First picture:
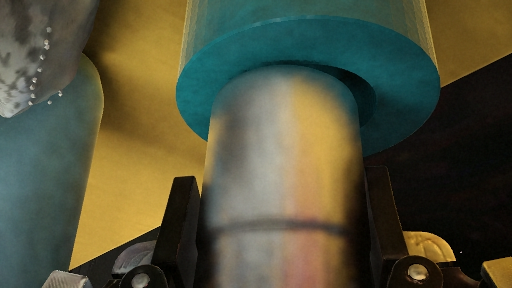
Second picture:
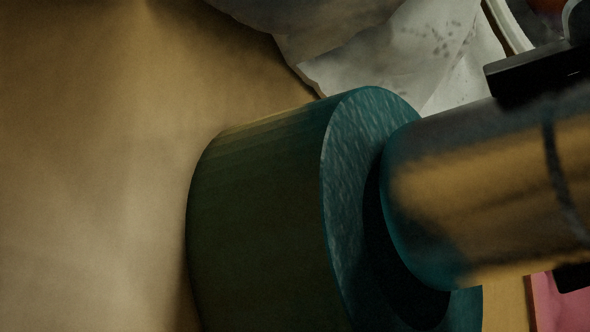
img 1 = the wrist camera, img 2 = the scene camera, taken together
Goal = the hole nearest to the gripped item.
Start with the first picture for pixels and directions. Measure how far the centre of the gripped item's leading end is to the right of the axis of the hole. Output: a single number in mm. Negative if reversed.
-7.8
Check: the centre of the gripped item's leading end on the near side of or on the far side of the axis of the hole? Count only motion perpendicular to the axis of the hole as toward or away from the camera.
near side
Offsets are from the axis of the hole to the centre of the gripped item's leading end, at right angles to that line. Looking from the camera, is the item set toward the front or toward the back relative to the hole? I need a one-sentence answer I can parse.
It is set toward the front.
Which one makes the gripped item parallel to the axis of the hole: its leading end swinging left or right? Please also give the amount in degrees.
1° left
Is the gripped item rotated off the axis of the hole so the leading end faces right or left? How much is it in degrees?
1° right
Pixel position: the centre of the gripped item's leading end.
[284, 103]
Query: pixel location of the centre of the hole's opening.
[304, 108]
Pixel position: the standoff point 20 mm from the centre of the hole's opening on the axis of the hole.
[306, 154]
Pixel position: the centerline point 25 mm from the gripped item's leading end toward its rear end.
[283, 163]
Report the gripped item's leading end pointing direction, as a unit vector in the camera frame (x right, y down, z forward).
[0.04, -0.87, 0.50]
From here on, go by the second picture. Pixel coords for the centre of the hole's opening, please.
[408, 242]
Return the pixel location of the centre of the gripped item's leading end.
[416, 210]
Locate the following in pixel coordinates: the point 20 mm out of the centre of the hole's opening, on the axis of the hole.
[467, 228]
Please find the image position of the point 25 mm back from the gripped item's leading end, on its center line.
[488, 191]
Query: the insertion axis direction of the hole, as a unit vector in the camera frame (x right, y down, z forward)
[-0.83, 0.23, 0.50]
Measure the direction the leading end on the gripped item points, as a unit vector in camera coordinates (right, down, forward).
[-0.83, 0.25, 0.49]
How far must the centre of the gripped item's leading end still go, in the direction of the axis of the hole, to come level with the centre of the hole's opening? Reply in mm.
2.3 mm
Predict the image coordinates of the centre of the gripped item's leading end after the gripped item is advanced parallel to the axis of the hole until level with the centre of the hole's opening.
[409, 211]
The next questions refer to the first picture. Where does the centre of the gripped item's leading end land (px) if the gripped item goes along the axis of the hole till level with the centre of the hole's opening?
[284, 98]
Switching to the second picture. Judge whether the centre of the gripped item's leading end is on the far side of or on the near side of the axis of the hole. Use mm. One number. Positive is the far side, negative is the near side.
5.6
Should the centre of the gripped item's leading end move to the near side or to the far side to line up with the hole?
near side
